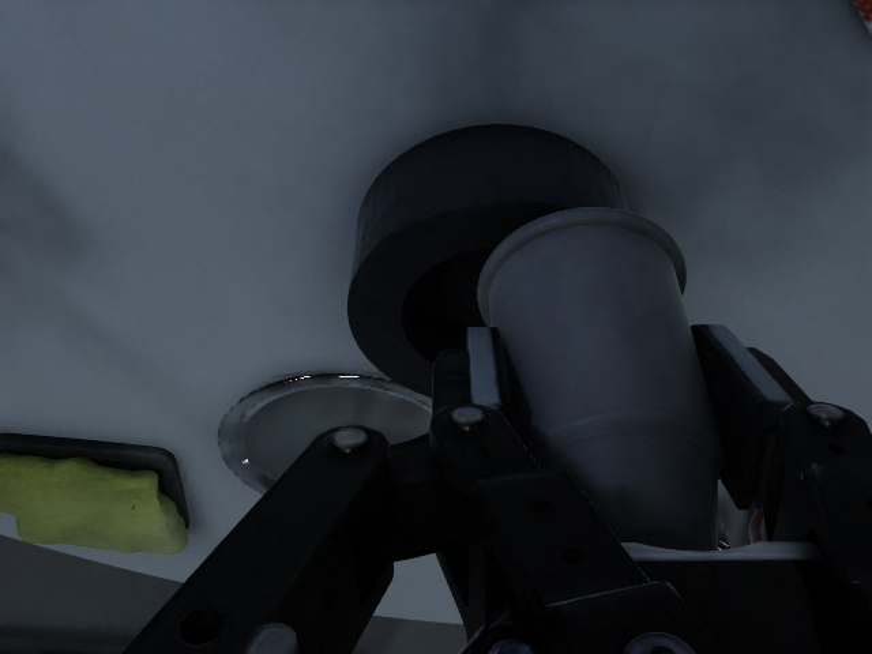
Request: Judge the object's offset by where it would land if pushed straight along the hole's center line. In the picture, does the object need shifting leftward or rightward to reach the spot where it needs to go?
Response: It needs shifting leftward.

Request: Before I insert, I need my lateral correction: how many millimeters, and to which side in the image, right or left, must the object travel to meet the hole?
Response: 21 mm, left

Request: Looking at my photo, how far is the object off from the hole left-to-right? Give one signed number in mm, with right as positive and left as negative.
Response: +21 mm

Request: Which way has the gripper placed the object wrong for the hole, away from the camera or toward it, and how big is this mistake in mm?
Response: Toward the camera, 21 mm.

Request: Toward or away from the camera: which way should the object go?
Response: Away from the camera
